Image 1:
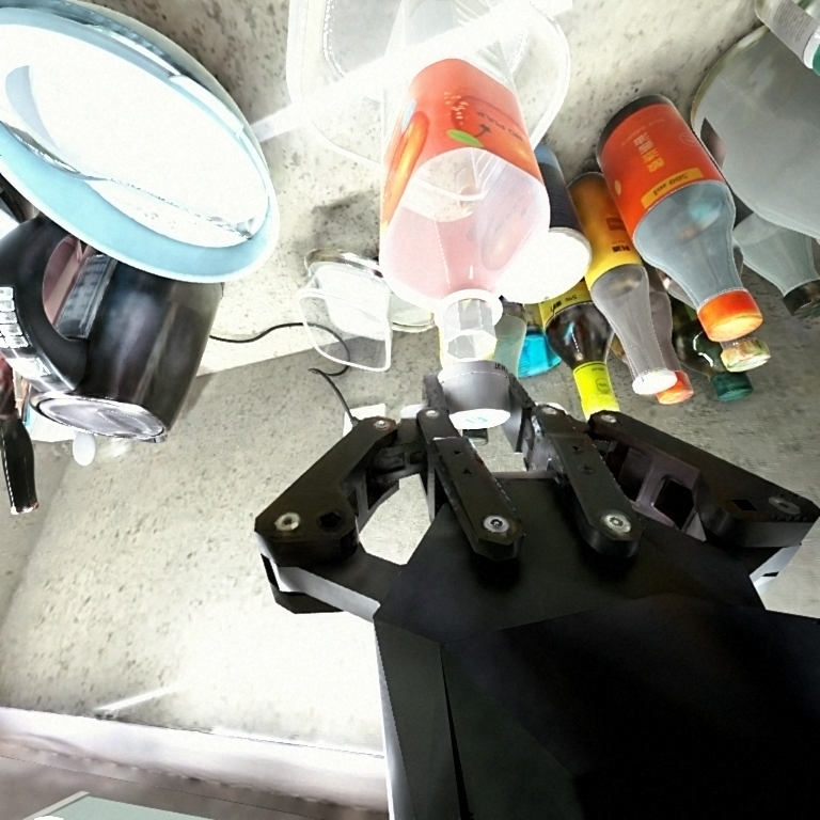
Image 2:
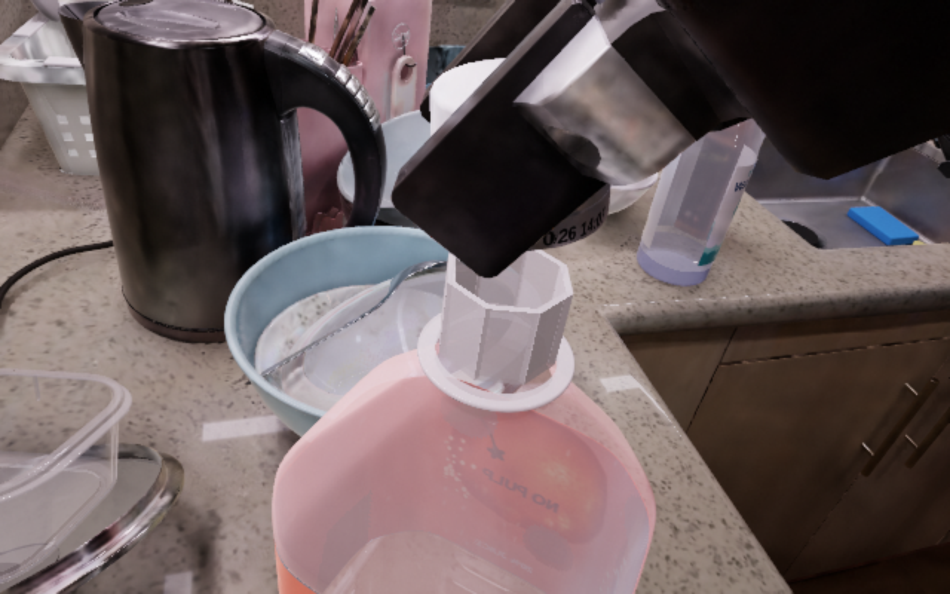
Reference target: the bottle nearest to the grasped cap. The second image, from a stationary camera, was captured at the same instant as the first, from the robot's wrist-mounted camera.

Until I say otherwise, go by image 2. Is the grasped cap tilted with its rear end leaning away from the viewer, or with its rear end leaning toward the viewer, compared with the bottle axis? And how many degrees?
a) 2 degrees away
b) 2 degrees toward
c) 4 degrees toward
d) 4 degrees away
b
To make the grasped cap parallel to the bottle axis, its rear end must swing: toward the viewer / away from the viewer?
Away
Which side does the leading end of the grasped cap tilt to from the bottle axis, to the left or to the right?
Right
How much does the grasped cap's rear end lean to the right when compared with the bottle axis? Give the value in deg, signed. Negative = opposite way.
-8
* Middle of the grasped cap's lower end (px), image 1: (472, 374)
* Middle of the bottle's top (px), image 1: (469, 346)
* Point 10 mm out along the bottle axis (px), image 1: (471, 364)
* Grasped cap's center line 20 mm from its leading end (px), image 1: (476, 416)
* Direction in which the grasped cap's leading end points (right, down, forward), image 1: [-0.04, -0.96, 0.29]
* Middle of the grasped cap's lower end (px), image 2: (520, 205)
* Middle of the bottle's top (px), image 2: (509, 273)
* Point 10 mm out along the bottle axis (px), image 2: (518, 228)
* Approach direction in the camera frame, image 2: [-0.13, 0.80, 0.59]
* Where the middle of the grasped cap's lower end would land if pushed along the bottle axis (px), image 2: (507, 273)
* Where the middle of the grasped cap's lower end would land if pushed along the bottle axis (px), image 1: (469, 347)
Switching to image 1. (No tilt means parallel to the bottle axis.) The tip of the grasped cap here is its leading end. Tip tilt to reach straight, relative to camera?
8° away from the camera.
